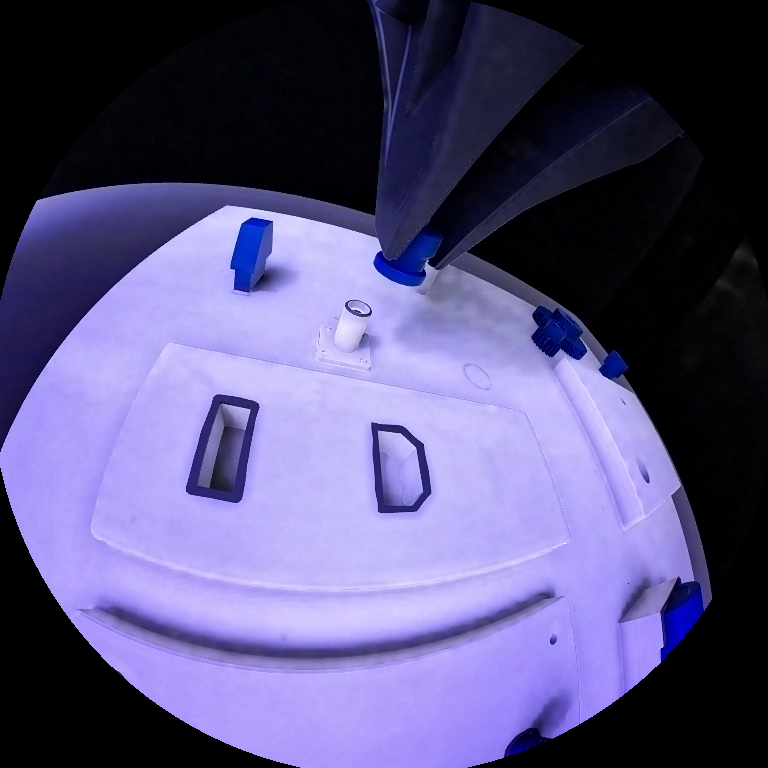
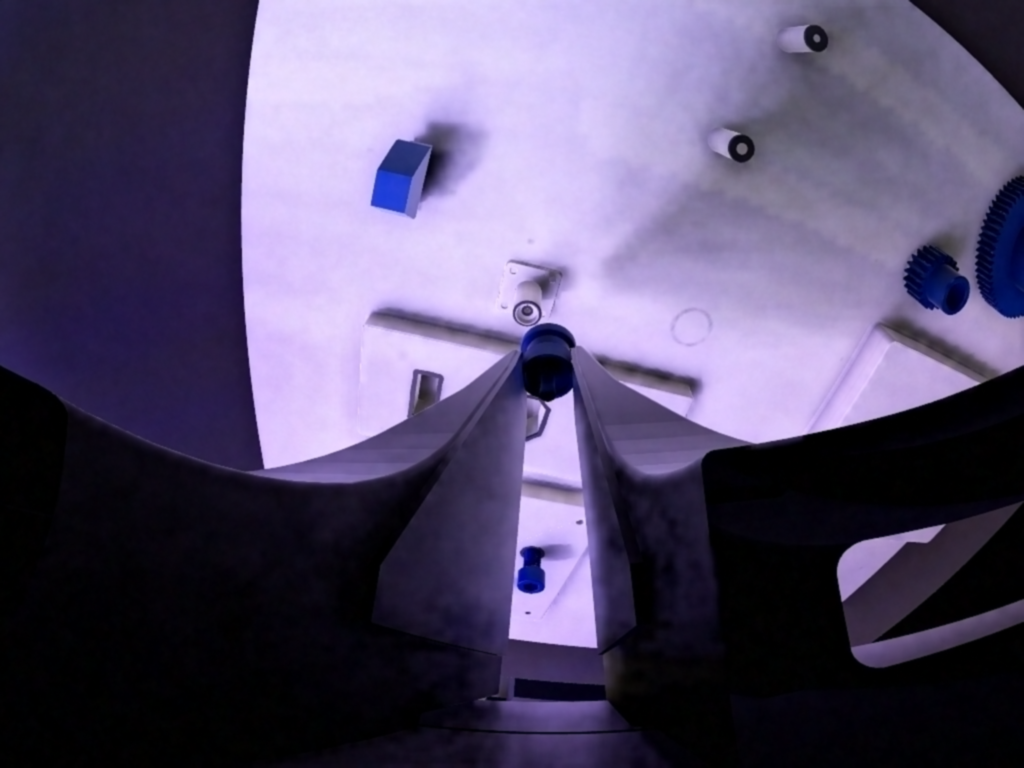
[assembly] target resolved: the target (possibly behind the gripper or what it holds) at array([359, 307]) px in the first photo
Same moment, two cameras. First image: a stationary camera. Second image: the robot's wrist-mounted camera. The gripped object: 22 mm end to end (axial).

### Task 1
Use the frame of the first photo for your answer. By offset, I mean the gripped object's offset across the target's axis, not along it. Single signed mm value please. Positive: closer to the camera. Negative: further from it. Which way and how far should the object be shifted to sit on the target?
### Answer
1.1
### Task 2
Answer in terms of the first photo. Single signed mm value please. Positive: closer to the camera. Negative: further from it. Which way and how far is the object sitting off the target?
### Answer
-1.1
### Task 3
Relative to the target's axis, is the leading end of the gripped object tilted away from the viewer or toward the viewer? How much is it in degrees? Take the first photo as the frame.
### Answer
1.1 degrees away
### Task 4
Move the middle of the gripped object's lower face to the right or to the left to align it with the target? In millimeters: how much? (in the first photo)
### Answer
6.3 mm left
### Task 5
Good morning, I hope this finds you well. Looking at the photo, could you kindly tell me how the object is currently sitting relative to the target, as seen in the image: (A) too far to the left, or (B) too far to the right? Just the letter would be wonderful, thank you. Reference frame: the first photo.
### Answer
B
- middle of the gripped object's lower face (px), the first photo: (397, 272)
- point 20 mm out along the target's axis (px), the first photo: (383, 246)
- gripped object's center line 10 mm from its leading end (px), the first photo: (412, 241)
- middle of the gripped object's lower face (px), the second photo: (548, 346)
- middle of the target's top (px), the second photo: (527, 314)
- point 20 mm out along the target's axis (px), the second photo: (525, 350)
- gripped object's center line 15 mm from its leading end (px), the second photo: (549, 379)
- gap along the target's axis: 14.3 mm
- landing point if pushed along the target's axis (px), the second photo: (548, 320)
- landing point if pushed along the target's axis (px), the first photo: (379, 313)
